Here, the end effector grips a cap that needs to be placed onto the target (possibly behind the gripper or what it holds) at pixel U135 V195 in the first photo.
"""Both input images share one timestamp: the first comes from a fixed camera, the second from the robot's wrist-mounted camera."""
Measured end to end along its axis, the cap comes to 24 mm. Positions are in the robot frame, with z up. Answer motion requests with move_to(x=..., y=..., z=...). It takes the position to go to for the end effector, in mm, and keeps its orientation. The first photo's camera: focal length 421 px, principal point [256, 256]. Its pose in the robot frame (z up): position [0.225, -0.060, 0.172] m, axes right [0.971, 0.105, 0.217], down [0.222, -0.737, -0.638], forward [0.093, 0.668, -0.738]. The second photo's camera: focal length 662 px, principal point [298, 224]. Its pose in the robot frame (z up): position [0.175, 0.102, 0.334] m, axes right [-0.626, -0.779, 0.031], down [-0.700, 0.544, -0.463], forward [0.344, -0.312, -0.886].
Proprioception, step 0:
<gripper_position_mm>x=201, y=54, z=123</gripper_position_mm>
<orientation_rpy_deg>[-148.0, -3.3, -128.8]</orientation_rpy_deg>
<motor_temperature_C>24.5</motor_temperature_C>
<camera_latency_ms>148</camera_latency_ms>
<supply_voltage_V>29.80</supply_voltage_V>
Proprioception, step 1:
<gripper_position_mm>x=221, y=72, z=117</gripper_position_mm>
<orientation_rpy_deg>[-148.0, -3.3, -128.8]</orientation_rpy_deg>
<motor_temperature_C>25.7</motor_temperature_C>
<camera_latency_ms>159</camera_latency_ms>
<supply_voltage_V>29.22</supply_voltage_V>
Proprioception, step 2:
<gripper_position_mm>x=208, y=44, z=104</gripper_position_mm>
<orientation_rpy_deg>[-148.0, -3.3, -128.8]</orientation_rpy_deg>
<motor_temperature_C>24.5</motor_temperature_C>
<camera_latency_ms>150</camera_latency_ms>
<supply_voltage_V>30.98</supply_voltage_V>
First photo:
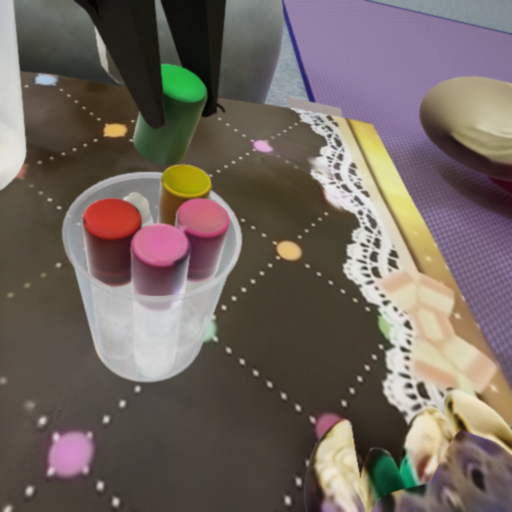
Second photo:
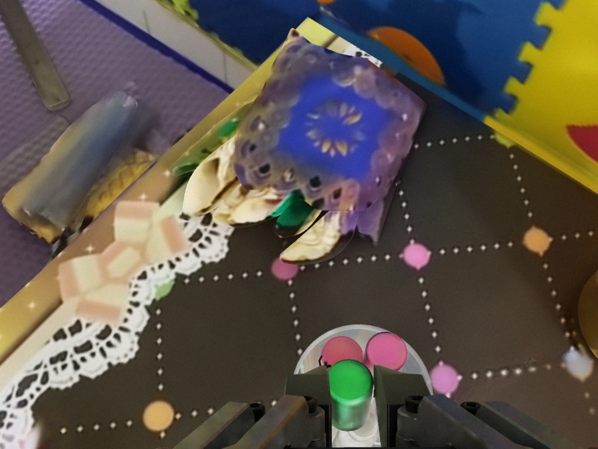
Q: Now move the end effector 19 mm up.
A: move_to(x=208, y=44, z=123)
